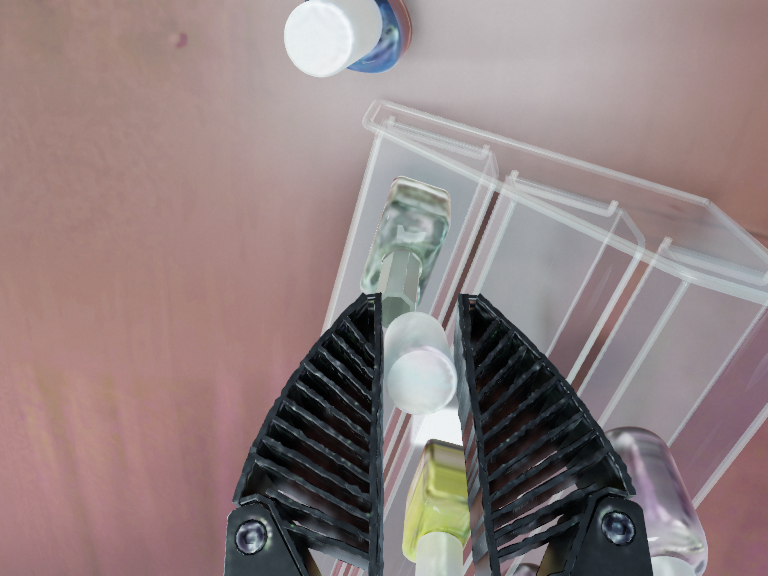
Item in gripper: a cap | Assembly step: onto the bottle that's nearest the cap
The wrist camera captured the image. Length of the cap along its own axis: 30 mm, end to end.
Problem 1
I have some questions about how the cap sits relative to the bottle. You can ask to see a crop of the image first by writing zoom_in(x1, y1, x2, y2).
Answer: zoom_in(290, 200, 560, 470)
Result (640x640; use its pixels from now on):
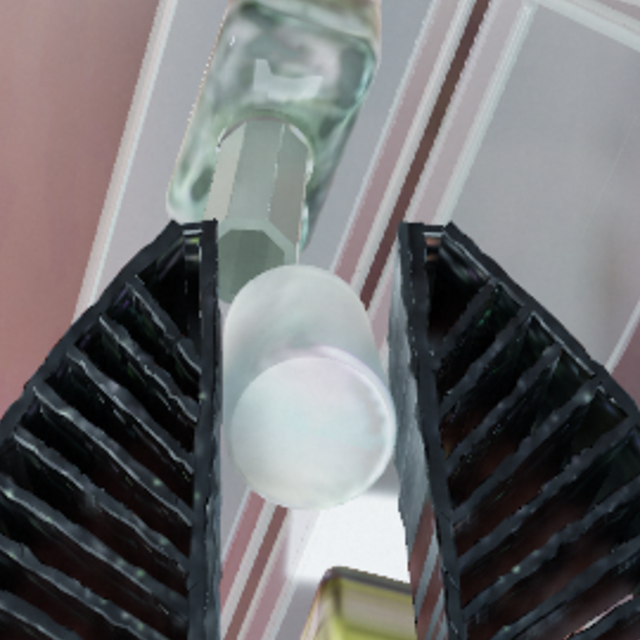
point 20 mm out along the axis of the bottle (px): (229, 359)
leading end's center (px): (296, 335)

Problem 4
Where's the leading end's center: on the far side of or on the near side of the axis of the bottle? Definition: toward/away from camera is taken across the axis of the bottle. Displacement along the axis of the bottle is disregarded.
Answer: far side

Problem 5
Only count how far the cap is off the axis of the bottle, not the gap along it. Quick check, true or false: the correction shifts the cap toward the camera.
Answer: True
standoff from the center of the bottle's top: 8 mm
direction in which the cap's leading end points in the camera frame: [0.01, -0.21, 0.98]

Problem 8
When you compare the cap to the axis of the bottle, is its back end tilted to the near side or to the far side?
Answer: near side

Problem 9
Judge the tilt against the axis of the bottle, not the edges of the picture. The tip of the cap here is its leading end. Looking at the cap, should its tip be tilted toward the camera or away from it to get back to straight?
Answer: toward
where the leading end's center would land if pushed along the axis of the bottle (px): (301, 296)
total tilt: 17°
